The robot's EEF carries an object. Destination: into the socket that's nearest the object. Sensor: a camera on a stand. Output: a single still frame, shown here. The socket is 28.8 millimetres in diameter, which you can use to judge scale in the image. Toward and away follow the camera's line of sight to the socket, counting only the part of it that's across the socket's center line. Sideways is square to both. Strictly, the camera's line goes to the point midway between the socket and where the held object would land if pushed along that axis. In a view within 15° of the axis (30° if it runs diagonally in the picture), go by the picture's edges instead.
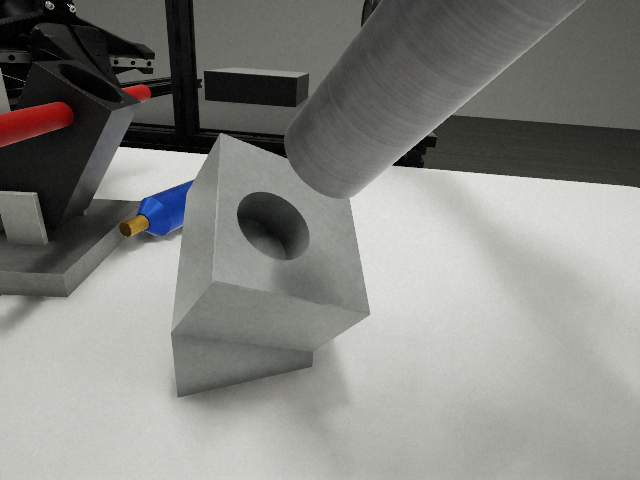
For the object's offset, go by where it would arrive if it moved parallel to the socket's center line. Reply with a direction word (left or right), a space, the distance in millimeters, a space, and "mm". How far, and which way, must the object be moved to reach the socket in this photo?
right 1.5 mm

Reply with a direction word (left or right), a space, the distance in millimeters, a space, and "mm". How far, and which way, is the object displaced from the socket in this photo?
left 1.5 mm

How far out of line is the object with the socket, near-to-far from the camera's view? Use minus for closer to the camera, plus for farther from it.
-2.1 mm

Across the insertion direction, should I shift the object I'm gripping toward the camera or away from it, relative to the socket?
I should shift it away from the camera.

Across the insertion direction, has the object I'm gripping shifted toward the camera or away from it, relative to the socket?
It has shifted toward the camera.

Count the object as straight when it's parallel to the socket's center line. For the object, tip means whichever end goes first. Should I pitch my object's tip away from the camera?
No.

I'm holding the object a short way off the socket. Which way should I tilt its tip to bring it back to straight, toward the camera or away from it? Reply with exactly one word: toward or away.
toward
